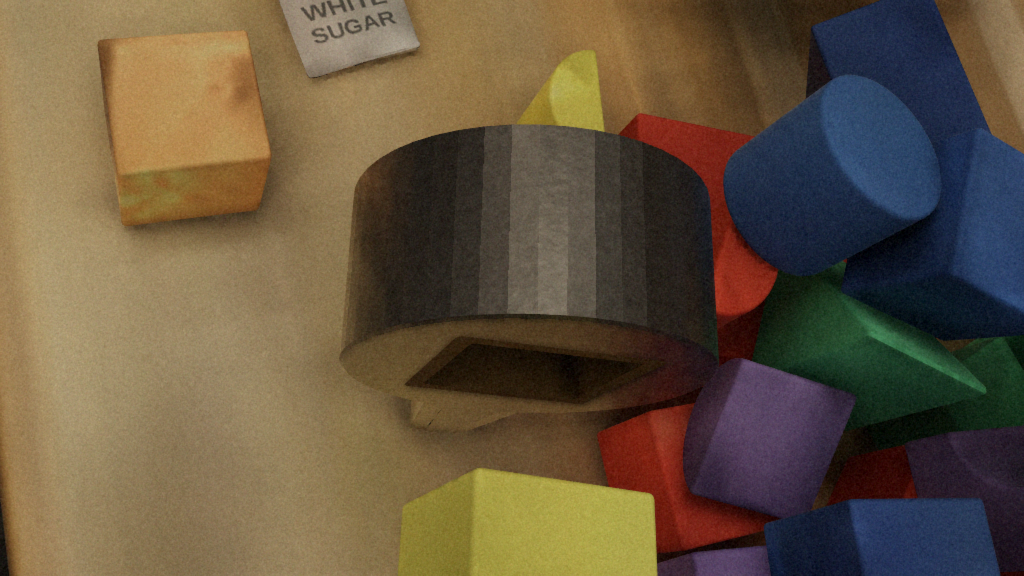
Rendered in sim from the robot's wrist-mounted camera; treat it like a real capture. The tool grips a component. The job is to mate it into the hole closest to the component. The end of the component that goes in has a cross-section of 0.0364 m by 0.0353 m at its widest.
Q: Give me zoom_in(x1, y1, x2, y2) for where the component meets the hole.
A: zoom_in(370, 156, 790, 576)
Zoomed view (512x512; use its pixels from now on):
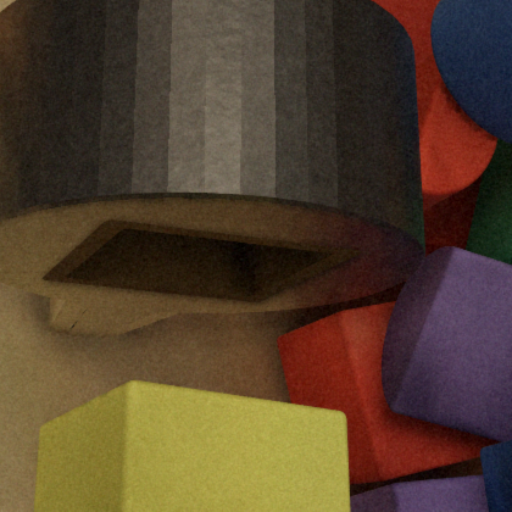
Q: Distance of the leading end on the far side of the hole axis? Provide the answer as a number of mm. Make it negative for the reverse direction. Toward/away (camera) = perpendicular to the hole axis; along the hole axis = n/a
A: -15.5
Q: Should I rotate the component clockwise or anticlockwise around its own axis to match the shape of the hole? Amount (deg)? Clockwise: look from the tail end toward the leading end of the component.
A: 7 deg anticlockwise
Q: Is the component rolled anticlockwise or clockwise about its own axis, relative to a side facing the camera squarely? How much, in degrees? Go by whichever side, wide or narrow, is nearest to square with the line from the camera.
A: 28 deg clockwise
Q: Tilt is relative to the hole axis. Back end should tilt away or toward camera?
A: away
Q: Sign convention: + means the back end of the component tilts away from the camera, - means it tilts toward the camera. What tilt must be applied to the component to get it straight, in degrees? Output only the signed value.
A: +6
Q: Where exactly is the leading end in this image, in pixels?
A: [187, 416]
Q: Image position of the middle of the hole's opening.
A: [192, 266]
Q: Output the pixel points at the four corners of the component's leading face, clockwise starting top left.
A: [37, 423], [130, 375], [349, 409], [232, 448]
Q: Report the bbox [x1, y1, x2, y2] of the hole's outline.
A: [64, 227, 334, 297]
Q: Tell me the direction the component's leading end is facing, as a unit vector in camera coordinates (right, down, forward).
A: [0.02, -0.90, 0.43]
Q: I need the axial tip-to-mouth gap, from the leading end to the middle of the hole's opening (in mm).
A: 28.1
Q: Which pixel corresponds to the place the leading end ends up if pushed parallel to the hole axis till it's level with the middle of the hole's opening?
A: [190, 242]
